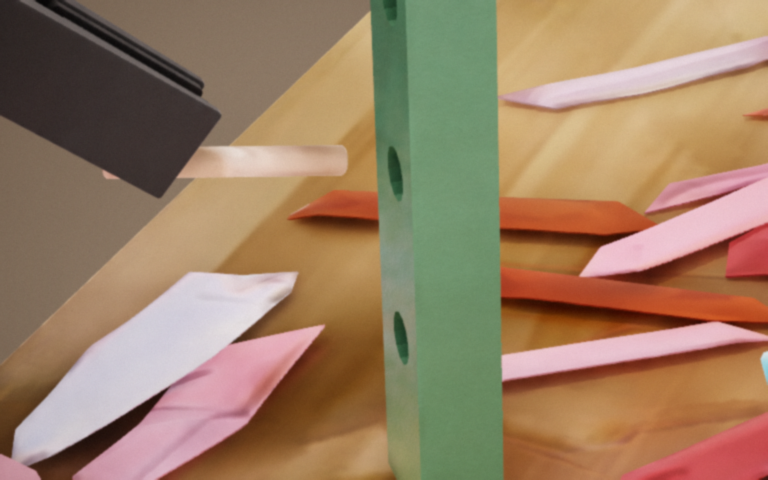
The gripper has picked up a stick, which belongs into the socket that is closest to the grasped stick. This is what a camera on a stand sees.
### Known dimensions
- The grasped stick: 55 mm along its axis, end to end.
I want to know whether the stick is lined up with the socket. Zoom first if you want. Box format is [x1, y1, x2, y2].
[140, 30, 420, 310]
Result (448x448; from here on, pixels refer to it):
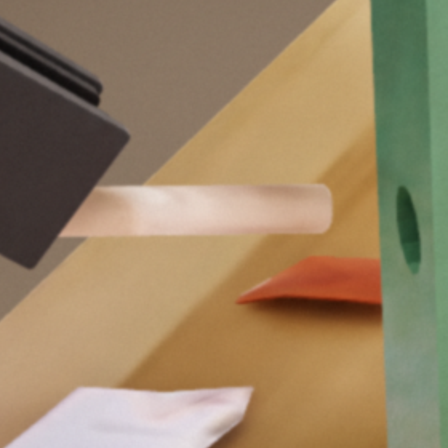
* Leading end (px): (327, 208)
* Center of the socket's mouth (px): (408, 229)
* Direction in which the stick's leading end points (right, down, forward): [0.96, -0.02, 0.27]
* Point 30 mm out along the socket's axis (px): (203, 262)
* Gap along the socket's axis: 11.7 mm
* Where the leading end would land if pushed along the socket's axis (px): (407, 196)
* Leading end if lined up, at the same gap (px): (328, 242)
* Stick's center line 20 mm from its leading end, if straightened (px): (189, 229)

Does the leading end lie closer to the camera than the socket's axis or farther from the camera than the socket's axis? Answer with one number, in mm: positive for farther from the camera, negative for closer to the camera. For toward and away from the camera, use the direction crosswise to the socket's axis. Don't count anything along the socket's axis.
-2.8

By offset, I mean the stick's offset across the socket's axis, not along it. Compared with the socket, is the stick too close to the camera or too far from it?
Too close

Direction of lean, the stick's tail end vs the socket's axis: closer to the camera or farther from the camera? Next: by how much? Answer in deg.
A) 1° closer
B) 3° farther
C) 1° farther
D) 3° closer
D

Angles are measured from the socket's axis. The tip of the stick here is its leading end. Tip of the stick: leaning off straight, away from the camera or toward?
Away

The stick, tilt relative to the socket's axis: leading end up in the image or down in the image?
Down

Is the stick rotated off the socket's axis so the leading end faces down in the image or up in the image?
Down
